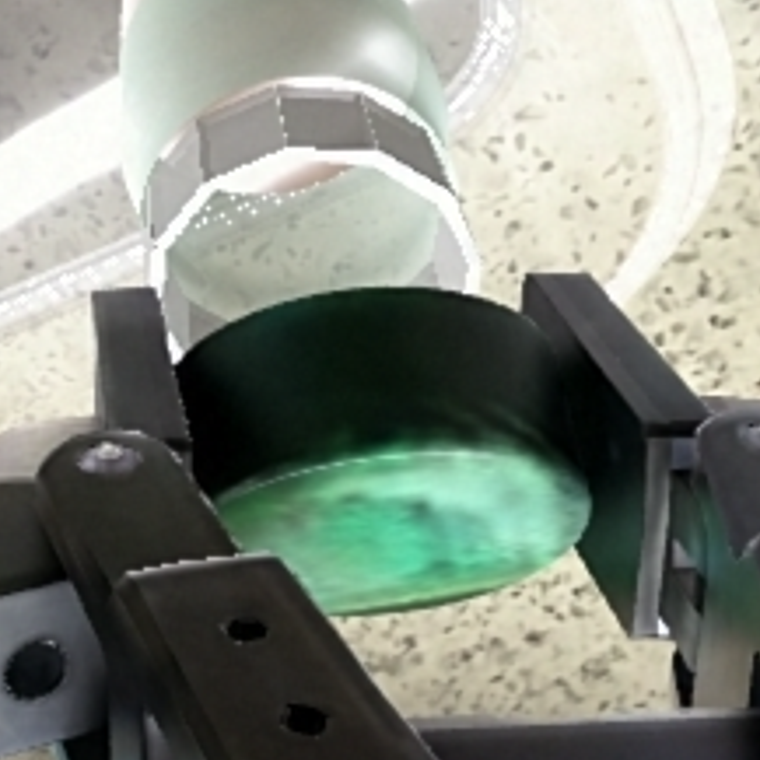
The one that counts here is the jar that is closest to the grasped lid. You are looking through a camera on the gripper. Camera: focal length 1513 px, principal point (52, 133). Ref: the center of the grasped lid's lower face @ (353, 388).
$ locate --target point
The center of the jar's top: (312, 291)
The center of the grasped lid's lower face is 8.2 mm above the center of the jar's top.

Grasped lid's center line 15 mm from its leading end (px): (376, 523)
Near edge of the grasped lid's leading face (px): (327, 286)
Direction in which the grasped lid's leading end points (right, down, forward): [-0.03, -0.79, 0.62]
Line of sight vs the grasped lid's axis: 62 degrees
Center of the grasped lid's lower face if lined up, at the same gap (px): (321, 337)
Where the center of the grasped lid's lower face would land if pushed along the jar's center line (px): (342, 341)

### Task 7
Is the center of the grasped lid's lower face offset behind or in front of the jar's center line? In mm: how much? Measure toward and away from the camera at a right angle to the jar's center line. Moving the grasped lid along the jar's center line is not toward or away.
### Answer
Behind, 7 mm

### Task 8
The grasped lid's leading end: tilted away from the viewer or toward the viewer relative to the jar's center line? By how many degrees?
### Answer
Toward, 23 degrees

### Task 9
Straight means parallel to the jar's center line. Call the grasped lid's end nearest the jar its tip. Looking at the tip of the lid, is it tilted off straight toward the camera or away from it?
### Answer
Toward
